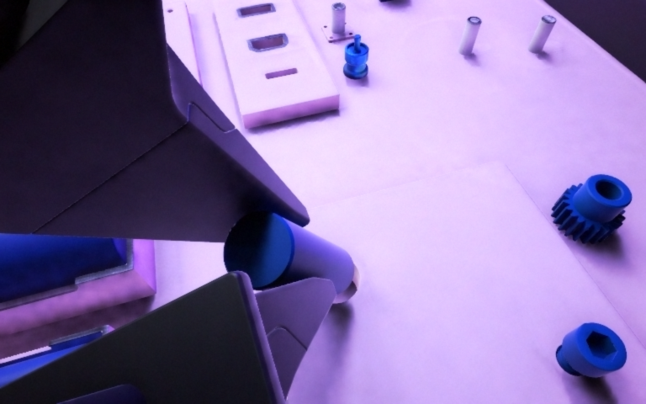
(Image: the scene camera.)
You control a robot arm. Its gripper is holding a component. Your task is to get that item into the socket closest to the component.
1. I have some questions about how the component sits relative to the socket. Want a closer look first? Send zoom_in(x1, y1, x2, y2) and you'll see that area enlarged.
zoom_in(160, 70, 460, 370)
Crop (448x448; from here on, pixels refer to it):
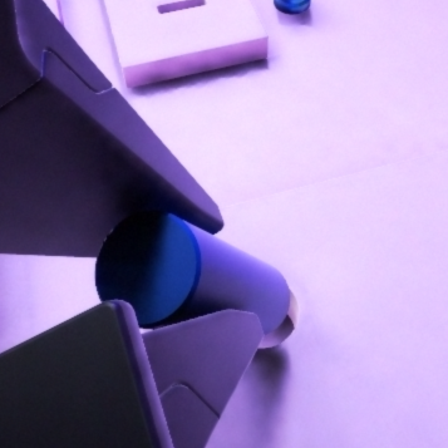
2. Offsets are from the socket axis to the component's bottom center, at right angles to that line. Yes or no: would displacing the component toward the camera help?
No
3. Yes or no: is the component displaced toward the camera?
Yes
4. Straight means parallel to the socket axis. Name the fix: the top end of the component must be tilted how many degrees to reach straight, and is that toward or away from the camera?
21 degrees away from the camera
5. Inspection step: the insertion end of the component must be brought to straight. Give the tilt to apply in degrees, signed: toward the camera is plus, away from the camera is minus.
21°
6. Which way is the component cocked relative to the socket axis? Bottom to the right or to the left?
Right
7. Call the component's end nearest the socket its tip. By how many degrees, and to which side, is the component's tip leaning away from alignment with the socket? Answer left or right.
17 degrees, right
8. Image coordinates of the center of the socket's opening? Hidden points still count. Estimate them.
(260, 310)
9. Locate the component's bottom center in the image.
(254, 298)
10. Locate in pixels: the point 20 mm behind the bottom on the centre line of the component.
(221, 289)
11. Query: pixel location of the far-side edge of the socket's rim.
(260, 276)
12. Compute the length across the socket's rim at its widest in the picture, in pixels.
77 px
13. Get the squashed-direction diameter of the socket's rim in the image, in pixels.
71 px
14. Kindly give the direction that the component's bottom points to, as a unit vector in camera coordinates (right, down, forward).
[0.31, 0.25, 0.92]
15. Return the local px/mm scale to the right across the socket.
4.4
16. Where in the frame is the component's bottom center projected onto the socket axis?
(260, 293)
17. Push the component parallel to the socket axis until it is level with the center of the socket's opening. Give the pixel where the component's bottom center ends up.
(254, 315)
